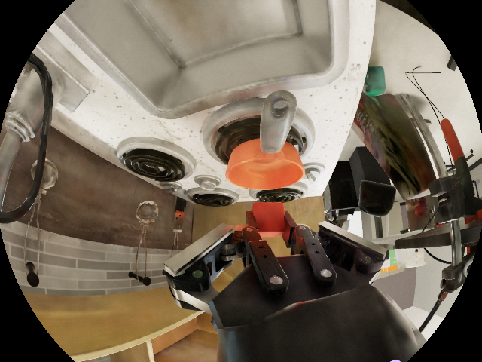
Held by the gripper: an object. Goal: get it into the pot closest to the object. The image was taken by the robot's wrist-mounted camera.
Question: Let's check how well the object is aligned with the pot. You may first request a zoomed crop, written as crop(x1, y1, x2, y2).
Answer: crop(200, 140, 330, 270)
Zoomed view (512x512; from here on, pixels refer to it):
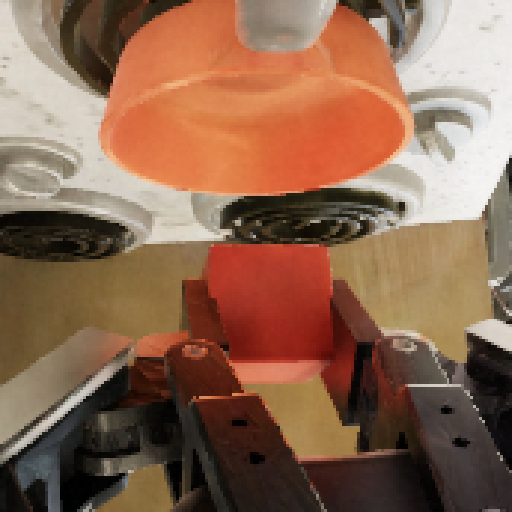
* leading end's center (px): [260, 264]
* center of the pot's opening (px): [257, 145]
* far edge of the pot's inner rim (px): [259, 192]
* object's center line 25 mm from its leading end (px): [264, 358]
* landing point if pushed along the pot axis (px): [256, 140]
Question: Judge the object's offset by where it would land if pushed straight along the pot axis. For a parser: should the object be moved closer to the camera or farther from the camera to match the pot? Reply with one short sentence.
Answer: It should be moved farther from the camera.
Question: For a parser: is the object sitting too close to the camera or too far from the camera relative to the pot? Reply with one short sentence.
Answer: It is too close to the camera.
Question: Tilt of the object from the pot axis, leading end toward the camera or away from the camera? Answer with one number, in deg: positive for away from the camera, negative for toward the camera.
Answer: 7.6
